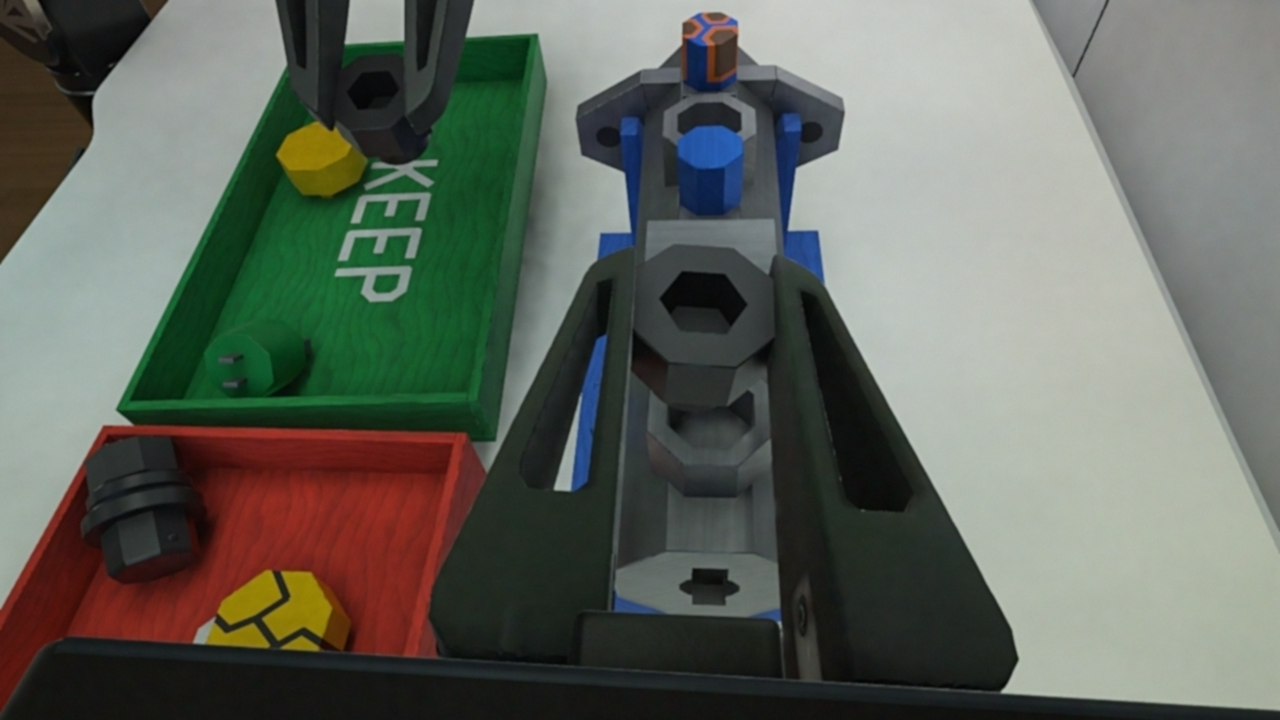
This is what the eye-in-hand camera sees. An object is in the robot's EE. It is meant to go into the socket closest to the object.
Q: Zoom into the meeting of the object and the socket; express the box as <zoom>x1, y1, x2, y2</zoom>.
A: <zoom>570, 240, 860, 530</zoom>
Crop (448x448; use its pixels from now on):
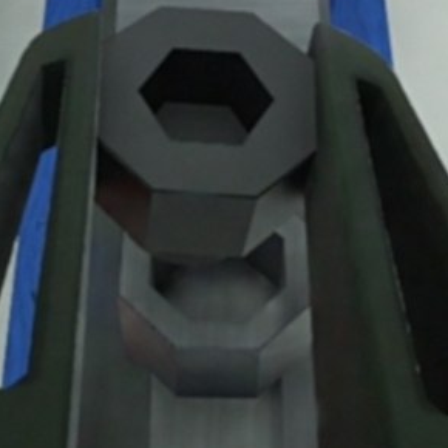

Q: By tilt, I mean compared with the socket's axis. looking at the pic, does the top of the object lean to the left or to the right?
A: right

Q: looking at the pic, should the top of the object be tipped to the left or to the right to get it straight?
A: left

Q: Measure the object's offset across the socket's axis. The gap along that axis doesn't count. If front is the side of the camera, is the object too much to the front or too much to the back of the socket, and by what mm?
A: Too much to the front, 3 mm.

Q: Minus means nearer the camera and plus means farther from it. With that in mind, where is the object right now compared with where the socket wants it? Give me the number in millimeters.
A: -3 mm
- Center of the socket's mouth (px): [217, 261]
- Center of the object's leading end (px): [186, 205]
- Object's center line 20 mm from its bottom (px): [205, 101]
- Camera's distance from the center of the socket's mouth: 15.4 cm
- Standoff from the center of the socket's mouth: 18 mm
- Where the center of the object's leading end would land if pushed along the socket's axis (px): [188, 281]
